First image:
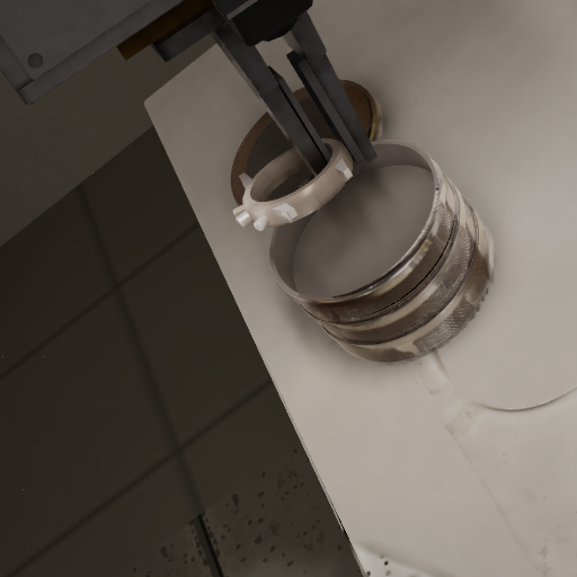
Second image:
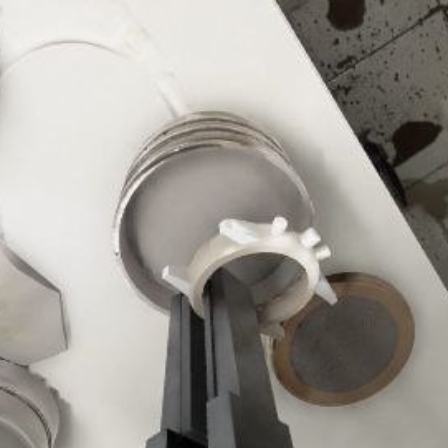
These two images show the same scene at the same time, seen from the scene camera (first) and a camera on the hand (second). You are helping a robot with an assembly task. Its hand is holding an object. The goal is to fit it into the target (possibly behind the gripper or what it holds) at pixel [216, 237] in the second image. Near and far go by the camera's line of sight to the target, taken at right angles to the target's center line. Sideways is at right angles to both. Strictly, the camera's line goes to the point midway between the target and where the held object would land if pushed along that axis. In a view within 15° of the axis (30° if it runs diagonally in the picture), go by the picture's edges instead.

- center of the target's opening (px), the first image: [352, 218]
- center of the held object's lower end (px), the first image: [304, 192]
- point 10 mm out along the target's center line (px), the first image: [337, 201]
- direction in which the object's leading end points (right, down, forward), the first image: [0.50, 0.75, 0.43]
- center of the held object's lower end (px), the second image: [252, 267]
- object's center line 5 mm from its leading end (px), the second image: [254, 280]
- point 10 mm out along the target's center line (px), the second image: [218, 252]
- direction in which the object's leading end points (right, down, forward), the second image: [-0.19, -0.53, 0.83]
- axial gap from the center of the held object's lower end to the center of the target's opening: 15.7 mm
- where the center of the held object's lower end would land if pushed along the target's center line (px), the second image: [247, 242]
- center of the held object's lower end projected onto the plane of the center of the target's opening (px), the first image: [327, 218]
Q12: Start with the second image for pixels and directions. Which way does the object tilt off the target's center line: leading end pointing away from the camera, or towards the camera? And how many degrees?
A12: towards, 17.3 degrees
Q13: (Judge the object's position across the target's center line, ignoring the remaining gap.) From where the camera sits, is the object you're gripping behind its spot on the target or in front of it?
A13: Behind
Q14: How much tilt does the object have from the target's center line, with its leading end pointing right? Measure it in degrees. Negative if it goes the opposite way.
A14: -0.4
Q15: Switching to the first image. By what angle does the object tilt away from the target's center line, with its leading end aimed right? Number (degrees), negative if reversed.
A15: -9.1
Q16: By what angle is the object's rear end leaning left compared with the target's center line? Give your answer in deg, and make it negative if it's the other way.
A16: -9.1
